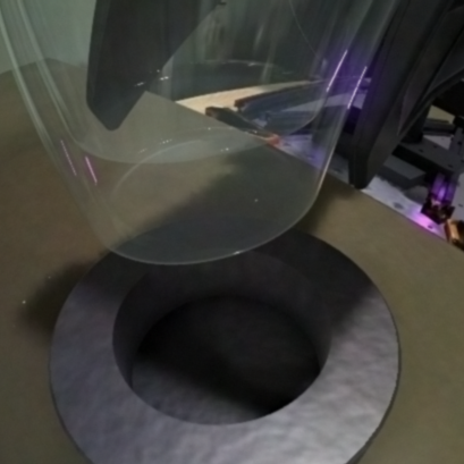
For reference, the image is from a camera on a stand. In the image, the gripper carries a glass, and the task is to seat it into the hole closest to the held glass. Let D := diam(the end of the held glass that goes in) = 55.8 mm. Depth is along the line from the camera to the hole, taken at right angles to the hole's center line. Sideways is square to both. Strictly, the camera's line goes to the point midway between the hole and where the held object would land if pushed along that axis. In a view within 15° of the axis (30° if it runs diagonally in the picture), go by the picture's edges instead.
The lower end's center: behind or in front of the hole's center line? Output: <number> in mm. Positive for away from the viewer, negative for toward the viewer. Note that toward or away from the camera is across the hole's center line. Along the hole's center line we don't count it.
9.5
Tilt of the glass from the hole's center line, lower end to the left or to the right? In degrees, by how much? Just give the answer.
right, 5.1°
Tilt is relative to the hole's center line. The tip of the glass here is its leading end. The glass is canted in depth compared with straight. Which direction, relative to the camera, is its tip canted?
Away from the camera
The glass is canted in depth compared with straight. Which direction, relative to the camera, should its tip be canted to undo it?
Toward the camera
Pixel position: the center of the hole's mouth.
[221, 319]
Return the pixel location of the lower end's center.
[202, 183]
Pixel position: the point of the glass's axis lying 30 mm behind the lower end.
[198, 40]
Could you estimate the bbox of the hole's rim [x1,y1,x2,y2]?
[112, 248, 332, 424]
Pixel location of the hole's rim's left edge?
[113, 330]
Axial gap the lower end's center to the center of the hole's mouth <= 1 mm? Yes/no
no
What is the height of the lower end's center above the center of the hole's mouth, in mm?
32.5 mm
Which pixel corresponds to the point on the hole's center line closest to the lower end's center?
[218, 205]
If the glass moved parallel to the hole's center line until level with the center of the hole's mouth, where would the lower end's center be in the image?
[205, 293]
